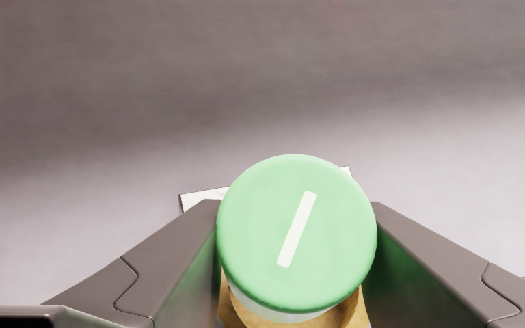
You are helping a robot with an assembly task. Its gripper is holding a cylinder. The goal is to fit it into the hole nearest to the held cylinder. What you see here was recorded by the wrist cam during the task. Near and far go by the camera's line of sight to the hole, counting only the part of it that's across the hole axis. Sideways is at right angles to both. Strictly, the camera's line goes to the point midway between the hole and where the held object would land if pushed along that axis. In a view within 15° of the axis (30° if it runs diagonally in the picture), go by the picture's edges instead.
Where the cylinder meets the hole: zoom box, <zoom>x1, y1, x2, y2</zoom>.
<zoom>180, 28, 480, 328</zoom>
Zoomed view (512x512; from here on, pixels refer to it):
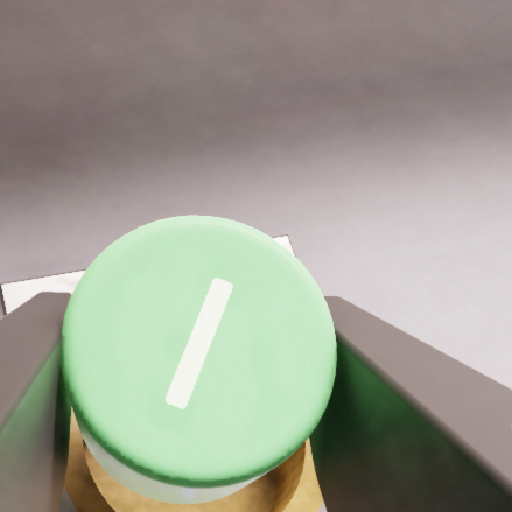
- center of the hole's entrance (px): (195, 431)
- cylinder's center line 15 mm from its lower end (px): (190, 368)
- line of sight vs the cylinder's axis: 11°
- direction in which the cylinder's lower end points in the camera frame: [-0.02, 0.34, 0.94]
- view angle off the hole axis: 21°
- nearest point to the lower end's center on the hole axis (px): (215, 394)
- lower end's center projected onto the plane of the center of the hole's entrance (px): (165, 429)

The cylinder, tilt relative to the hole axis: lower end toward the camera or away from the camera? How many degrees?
away, 12°

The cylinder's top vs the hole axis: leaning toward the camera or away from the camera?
toward
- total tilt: 12°
